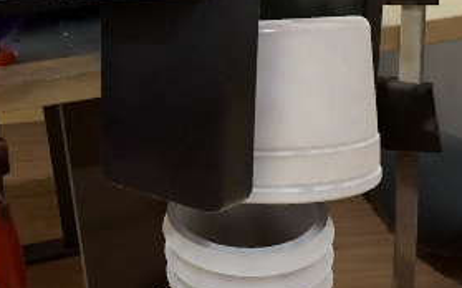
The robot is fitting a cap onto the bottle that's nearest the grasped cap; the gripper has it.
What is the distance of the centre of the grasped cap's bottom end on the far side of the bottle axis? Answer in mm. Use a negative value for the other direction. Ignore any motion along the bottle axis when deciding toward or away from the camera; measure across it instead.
0.0
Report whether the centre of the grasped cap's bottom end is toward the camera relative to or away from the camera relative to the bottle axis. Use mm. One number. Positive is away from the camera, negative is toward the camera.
0.0
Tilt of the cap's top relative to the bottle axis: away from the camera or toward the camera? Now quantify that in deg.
Away, 14°
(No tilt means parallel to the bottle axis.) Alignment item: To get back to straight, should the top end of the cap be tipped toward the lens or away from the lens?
The top end should be tipped 14° toward the lens.
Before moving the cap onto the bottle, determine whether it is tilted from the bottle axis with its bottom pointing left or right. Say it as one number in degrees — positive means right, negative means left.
0
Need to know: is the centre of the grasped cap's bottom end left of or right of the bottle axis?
Right
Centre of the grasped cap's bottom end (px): (266, 174)
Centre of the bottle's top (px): (245, 207)
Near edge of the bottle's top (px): (244, 255)
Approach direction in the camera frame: [0.11, 0.93, 0.34]
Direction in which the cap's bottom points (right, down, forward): [0.05, 0.99, 0.11]
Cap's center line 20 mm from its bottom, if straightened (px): (264, 49)
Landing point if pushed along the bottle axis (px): (266, 208)
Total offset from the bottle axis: 3.3 mm
